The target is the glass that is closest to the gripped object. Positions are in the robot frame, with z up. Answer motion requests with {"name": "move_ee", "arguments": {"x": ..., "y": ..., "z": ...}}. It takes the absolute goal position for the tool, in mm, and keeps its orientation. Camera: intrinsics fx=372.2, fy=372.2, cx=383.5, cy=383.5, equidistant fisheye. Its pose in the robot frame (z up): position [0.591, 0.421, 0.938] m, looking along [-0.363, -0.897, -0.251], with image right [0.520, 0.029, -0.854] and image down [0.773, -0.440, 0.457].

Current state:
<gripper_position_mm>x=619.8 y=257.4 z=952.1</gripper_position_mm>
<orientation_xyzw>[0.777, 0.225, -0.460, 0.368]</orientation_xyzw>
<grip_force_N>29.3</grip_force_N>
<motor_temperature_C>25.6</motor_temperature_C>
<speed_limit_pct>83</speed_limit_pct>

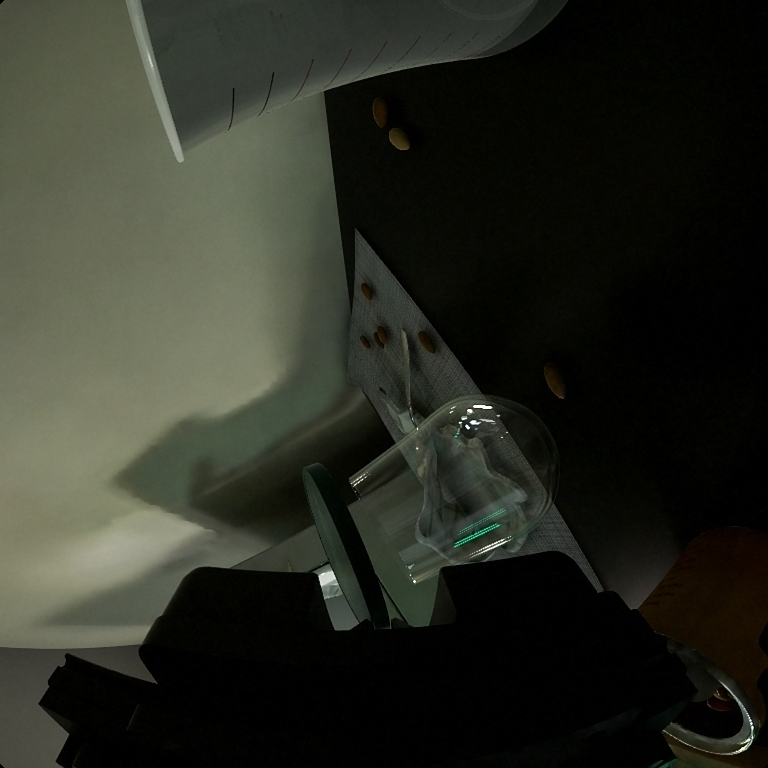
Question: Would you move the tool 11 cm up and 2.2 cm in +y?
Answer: {"name": "move_ee", "arguments": {"x": 619.8, "y": 279.4, "z": 1062.1}}
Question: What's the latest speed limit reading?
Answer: 83%
